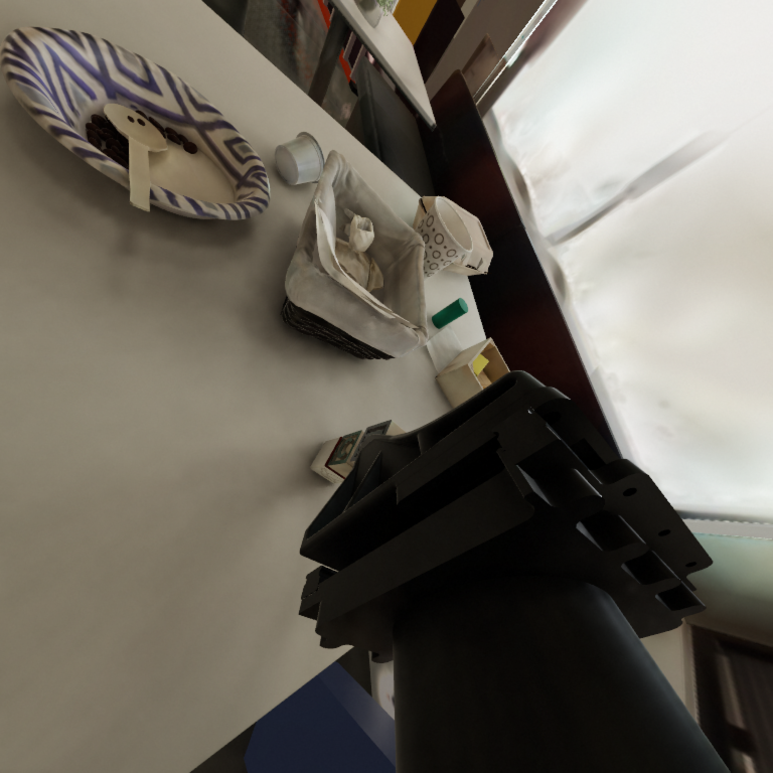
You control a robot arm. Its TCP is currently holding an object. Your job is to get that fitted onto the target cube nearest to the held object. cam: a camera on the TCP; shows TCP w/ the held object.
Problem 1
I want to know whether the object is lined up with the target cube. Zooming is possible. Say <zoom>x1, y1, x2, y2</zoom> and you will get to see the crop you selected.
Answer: <zoom>290, 410, 400, 520</zoom>
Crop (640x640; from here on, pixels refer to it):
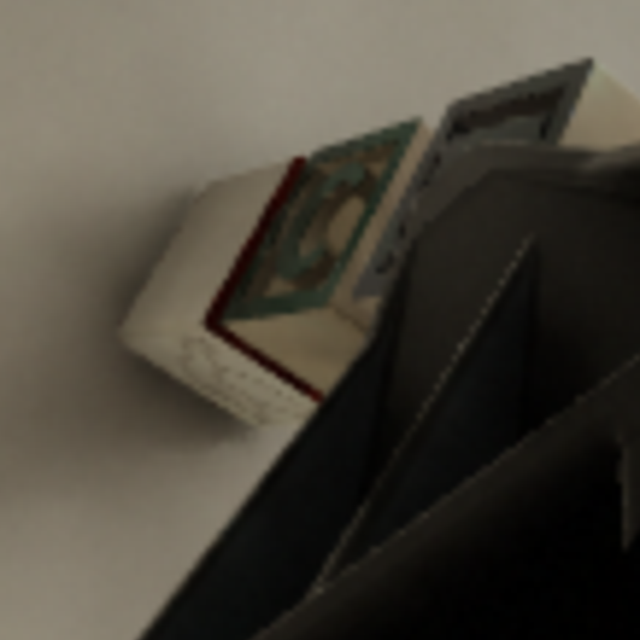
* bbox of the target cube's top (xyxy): [323, 114, 573, 427]
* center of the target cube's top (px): (457, 267)
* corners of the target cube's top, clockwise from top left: (422, 114), (573, 234), (495, 427), (323, 306)
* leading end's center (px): (489, 261)
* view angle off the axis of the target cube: 35°
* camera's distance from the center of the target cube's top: 19.4 cm
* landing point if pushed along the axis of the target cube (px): (443, 268)
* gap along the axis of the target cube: 10.4 mm
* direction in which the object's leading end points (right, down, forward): [-0.61, 0.33, 0.72]
